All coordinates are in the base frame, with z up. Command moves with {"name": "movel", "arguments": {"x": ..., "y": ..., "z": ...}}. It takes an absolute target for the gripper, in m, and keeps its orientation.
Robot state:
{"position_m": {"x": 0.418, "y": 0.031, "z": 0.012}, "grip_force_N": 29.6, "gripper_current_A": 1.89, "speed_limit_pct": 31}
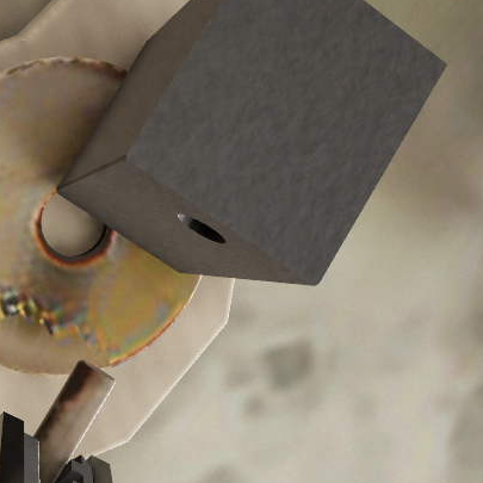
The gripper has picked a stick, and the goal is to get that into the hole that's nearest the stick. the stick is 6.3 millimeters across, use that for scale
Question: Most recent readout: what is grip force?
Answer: 29.6 N
